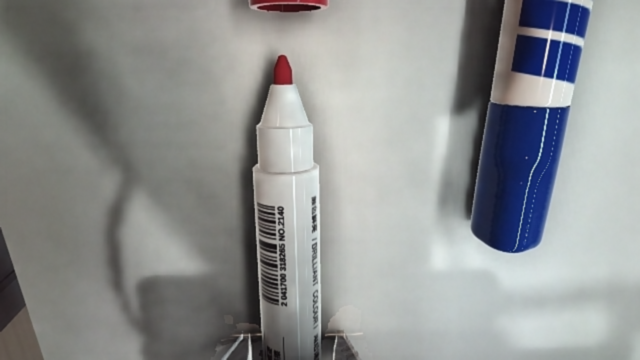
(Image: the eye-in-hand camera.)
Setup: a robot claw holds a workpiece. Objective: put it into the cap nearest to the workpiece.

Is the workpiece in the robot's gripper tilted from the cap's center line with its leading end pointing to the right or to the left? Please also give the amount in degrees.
0°
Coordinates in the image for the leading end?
[282, 54]
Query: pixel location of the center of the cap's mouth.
[289, 7]
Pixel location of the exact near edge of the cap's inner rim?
[289, 3]
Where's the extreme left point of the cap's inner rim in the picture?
[256, 7]
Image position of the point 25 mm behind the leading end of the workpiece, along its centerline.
[286, 172]
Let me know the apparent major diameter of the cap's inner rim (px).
64
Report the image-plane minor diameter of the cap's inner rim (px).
8
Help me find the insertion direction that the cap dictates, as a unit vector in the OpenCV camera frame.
[-0.01, -0.95, -0.31]
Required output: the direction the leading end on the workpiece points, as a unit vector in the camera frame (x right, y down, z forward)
[-0.01, -0.96, -0.27]
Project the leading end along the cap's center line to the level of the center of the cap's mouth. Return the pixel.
[280, 10]
